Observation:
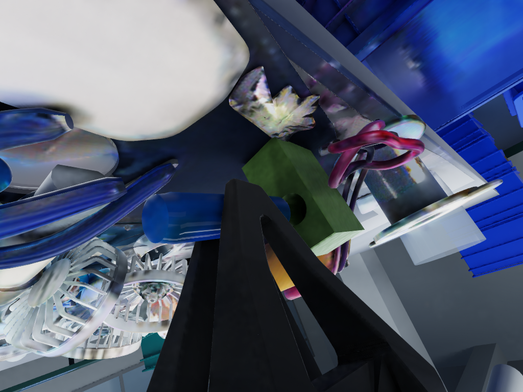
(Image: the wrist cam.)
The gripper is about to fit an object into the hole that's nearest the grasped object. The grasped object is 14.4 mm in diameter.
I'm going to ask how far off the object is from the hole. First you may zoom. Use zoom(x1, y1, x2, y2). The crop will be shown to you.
zoom(170, 150, 330, 310)
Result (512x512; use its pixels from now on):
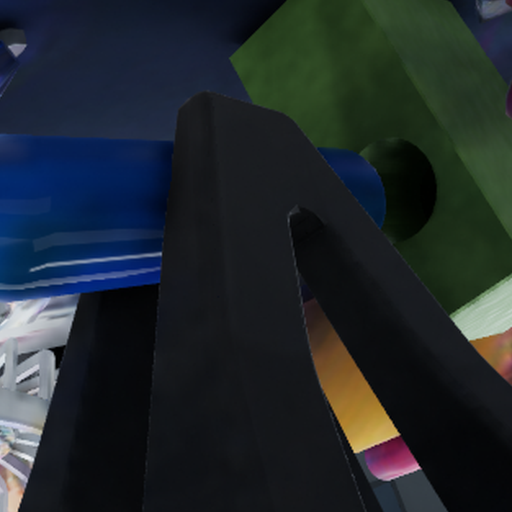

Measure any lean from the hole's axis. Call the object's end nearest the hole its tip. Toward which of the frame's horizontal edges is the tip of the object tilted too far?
Toward the top edge

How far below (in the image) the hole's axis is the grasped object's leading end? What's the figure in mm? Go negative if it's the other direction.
2.0

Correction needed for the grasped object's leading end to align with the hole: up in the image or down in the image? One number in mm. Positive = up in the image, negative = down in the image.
2.0

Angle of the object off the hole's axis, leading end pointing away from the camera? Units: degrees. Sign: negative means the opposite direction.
-0.5
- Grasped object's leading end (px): (345, 202)
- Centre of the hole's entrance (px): (389, 190)
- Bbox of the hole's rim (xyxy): [346, 138, 436, 242]
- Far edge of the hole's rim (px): (345, 188)
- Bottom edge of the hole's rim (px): (388, 243)
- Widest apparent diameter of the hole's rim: 105 px
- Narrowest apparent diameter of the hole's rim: 90 px
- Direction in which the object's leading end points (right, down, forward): [0.62, 0.02, 0.79]
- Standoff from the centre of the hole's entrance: 12.5 mm
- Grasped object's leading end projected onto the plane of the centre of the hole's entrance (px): (394, 204)
